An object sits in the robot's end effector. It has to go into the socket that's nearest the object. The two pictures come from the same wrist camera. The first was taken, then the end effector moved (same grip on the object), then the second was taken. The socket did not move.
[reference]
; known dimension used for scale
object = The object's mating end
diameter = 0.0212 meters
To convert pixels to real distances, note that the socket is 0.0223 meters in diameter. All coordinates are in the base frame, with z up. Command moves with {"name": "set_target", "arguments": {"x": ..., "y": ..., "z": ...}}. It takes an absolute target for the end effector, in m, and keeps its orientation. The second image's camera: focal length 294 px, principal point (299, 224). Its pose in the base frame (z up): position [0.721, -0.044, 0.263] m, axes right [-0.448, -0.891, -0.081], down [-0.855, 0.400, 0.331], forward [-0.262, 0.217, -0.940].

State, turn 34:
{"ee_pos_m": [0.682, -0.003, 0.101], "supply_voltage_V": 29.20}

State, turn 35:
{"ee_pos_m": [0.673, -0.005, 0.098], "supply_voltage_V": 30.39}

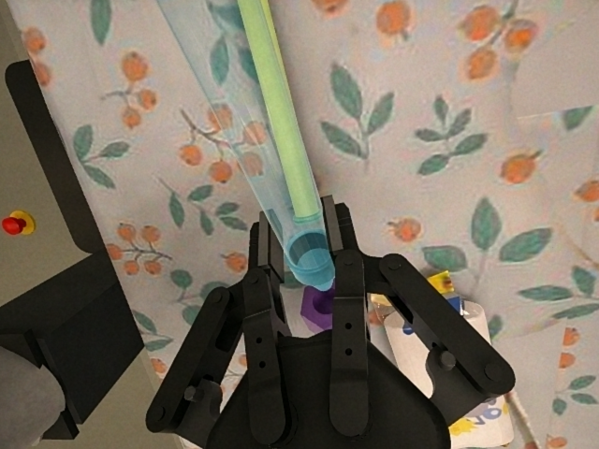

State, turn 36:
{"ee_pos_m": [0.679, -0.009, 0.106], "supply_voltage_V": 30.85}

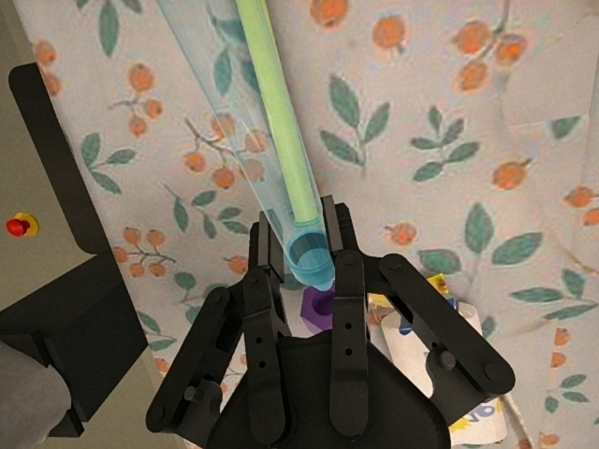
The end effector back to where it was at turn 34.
{"name": "set_target", "arguments": {"x": 0.682, "y": -0.003, "z": 0.101}}
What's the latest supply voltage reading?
30.85 V
